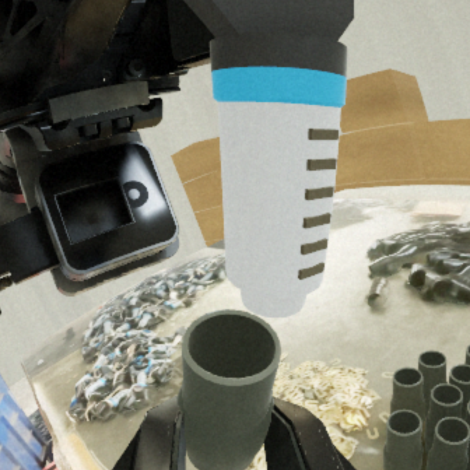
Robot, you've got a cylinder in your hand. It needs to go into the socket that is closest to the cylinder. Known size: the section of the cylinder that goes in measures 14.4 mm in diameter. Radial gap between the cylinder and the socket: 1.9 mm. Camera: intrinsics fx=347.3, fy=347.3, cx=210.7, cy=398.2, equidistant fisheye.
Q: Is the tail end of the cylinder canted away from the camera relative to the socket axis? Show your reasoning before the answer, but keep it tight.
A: If it were straight, the cylinder would be seen about 51° from end-on
It's seen about 57° from end-on
Its tail end leans 57 - 51 = 6° away from the camera, so its leading end points towards the camera
Answer: Yes
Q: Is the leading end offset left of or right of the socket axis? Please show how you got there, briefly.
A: Leading end at (273,299), socket at (232,341)
Gap along the axis ≈ 17.6 mm
Pushed straight in, it lands at (258,367)
Its miss has a component of 30.0 px right
Scale that way ≈ 4.97 px/mm
Offset = 30.0 / 4.97 = 6.0 mm
Answer: Right
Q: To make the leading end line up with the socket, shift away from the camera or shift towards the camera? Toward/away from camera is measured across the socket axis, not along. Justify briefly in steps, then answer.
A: Leading end at (273,299), socket at (232,341)
Gap along the axis ≈ 17.6 mm
Pushed straight in, it lands at (258,367)
Its miss has a component of 21.5 px towards the camera
Scale that way ≈ 3.74 px/mm
Offset = 21.5 / 3.74 = 5.7 mm
Answer: Away
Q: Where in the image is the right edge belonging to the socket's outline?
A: (276,349)
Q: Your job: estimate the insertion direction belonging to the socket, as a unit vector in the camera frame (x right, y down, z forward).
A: [-0.03, 0.55, 0.84]
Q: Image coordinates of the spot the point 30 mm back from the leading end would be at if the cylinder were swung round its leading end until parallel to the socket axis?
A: (308,107)
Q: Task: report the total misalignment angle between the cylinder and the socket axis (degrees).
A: 9 degrees
